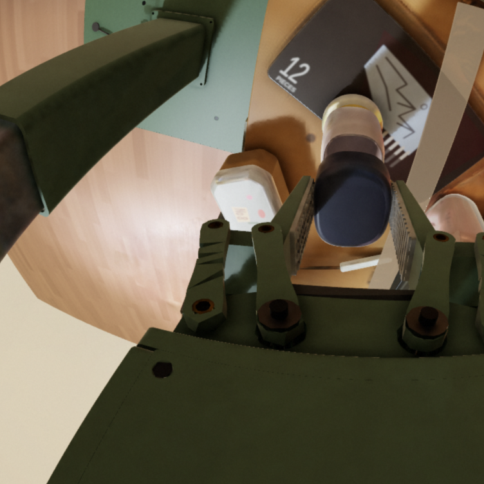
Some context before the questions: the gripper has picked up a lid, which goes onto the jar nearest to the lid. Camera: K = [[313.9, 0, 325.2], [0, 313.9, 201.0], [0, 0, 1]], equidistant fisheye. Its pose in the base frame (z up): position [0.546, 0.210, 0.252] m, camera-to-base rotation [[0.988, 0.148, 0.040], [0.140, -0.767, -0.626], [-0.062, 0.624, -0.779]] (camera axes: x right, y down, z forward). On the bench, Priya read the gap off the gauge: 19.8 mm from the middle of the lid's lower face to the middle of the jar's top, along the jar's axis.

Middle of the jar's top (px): [352, 170]
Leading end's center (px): [352, 194]
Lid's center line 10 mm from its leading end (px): [352, 205]
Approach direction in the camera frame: [0.06, -0.62, 0.78]
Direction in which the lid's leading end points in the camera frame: [0.07, -0.63, 0.77]
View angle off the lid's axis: 38°
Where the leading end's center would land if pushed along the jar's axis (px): [352, 176]
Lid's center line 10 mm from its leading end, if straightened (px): [352, 205]
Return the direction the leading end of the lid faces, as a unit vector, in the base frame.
[0.01, 0.01, -1.00]
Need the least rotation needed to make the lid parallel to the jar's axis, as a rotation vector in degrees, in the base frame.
[-1, 0, 0]
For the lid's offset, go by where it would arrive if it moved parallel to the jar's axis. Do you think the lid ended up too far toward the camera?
No
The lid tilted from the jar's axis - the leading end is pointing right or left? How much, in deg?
0°
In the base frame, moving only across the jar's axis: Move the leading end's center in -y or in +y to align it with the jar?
+y
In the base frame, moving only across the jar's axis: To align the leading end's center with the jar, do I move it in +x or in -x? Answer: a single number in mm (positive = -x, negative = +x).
0.5
